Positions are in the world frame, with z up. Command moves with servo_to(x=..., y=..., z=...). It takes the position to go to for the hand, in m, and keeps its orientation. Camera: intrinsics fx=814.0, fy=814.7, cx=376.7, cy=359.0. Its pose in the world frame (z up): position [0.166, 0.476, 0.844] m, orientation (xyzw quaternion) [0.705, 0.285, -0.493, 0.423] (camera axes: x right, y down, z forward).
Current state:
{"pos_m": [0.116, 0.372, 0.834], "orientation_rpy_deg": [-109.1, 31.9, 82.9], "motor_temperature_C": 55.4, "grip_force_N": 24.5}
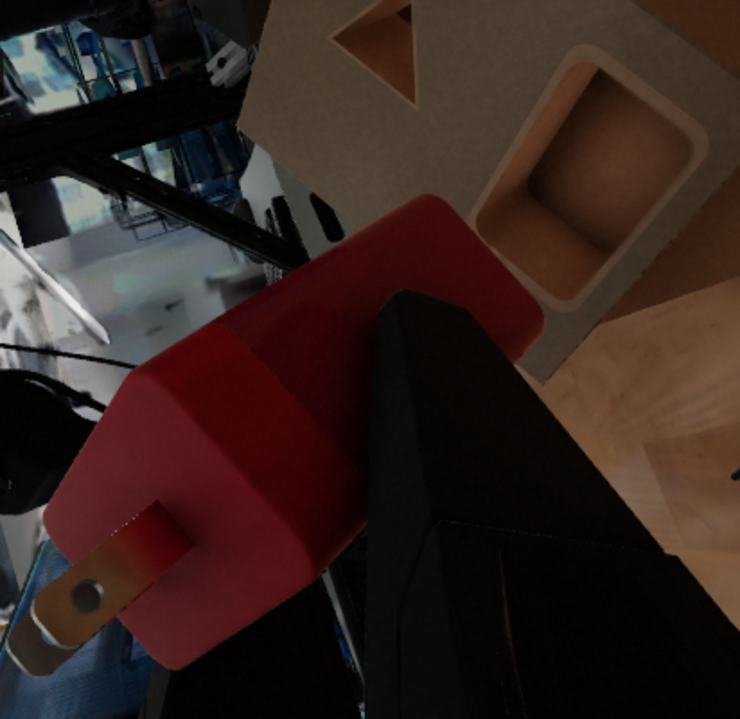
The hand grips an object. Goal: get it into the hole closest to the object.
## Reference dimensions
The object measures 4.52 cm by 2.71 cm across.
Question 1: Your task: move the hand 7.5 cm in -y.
servo_to(x=0.116, y=0.297, z=0.834)
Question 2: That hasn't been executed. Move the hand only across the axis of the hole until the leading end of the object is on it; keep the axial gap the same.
servo_to(x=0.117, y=0.375, z=0.832)
